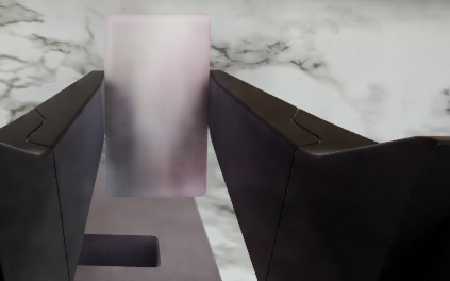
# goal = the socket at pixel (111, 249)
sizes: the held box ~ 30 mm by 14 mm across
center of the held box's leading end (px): (154, 189)
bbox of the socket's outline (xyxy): [57, 233, 161, 267]
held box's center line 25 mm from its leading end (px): (154, 110)
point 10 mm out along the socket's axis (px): (111, 221)
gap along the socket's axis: 24 mm
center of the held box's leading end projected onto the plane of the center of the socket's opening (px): (153, 260)
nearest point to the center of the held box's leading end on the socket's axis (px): (110, 180)

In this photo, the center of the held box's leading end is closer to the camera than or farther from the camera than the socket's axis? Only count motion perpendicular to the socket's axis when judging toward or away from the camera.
closer

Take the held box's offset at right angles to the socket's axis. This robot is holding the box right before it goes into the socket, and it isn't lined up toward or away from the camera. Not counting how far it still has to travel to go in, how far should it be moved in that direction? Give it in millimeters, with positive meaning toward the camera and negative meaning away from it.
-5 mm

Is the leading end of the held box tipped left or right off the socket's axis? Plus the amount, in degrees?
0°

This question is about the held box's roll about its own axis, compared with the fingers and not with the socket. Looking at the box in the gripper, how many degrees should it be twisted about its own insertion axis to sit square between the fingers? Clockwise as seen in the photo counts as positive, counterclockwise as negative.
3°

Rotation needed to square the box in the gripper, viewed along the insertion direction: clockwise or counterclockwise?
Clockwise

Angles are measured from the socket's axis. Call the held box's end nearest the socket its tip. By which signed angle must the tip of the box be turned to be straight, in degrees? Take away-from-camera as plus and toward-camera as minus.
+2°

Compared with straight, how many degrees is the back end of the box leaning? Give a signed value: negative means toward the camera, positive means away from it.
+2°

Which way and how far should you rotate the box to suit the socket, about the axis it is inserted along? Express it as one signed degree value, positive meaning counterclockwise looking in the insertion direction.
-2°

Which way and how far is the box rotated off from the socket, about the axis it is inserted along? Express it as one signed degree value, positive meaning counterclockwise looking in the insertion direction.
+2°
